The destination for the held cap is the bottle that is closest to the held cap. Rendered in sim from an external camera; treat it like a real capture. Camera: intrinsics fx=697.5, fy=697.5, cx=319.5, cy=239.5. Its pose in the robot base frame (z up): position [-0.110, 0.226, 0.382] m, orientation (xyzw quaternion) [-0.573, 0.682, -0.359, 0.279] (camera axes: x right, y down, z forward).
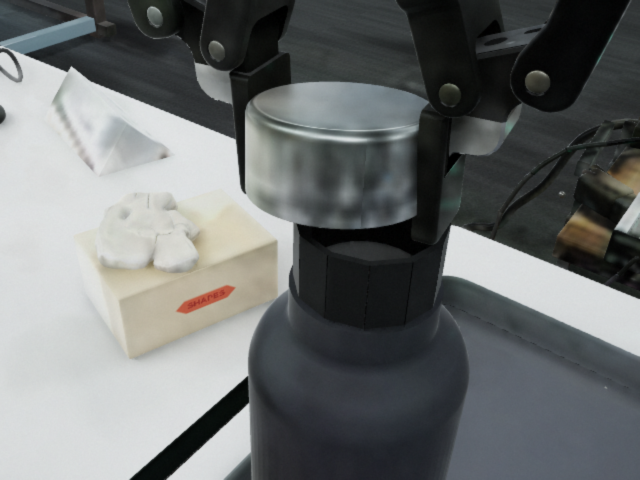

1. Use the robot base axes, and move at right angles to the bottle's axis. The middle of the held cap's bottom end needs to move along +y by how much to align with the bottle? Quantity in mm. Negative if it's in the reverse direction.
-9.9
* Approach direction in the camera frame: [-0.03, 0.81, 0.59]
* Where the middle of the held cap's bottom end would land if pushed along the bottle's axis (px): (336, 216)
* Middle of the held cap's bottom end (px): (337, 190)
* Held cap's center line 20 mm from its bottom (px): (341, 118)
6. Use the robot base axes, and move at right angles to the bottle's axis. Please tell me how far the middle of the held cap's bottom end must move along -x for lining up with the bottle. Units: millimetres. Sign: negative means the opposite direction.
1.6
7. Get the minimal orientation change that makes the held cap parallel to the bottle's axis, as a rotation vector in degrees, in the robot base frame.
[-2, -9, 0]
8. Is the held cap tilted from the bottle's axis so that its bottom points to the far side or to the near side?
Near side
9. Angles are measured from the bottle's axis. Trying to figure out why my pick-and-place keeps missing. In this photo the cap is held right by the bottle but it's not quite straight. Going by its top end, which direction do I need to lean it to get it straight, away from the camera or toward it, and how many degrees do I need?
Toward the camera, 9°
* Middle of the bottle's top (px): (372, 217)
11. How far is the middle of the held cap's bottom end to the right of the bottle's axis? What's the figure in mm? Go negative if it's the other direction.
-10.0
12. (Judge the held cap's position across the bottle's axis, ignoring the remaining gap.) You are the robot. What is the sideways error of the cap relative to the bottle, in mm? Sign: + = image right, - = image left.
-10.0 mm
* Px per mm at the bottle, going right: 3.6
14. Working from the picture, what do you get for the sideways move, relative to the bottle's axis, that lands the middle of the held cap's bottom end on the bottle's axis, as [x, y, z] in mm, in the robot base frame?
[-1.6, -9.9, 0.0]
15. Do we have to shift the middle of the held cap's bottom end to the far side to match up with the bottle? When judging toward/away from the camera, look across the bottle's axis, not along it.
Yes
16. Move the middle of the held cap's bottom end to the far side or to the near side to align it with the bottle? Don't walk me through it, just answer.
Far side
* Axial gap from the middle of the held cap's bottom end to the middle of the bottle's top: 8.8 mm
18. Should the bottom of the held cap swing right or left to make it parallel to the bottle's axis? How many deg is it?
0 deg
